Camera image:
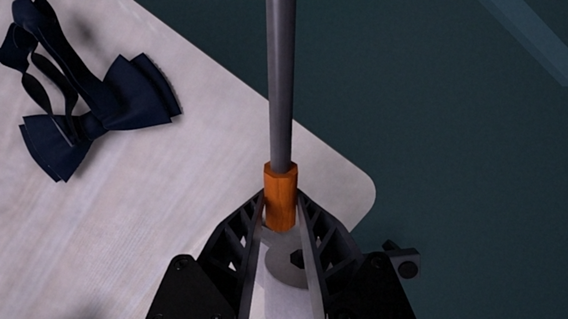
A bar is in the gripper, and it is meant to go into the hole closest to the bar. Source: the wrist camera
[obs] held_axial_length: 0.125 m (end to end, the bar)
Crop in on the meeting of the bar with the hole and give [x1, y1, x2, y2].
[180, 90, 380, 290]
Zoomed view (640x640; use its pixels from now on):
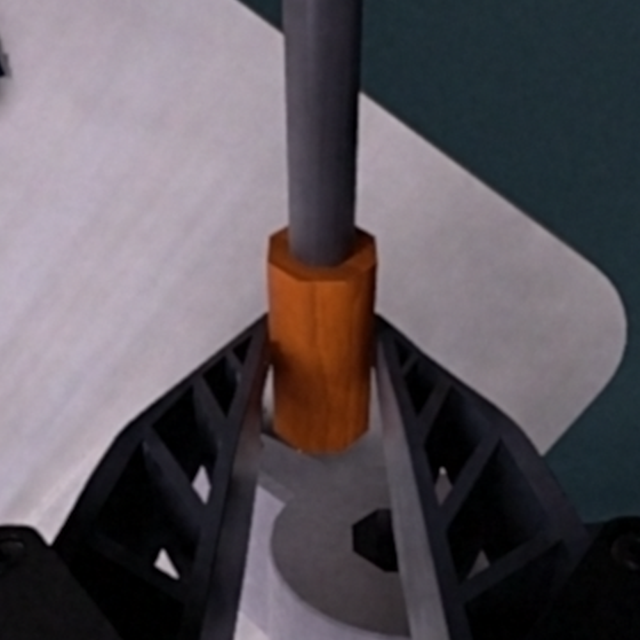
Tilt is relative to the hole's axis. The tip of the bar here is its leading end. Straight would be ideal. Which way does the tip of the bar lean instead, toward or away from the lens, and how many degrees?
Away from the lens, 20°
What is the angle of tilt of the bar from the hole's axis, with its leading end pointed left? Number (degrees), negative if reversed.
1
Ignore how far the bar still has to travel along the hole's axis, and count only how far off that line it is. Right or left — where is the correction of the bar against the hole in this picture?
Right
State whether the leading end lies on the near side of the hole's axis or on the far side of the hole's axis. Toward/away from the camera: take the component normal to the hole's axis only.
near side
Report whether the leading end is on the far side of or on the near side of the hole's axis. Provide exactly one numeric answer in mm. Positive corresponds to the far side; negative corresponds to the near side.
-3
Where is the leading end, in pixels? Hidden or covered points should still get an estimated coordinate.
(321, 416)
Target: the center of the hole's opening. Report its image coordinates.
(401, 538)
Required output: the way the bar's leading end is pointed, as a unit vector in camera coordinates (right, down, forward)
[-0.01, 0.82, 0.58]
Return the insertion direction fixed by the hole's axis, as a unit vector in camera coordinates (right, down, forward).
[-0.02, 0.97, 0.26]
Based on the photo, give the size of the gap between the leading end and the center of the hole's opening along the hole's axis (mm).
27
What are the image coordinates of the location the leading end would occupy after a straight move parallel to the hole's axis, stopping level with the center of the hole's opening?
(319, 544)
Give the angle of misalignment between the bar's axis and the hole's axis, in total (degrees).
20
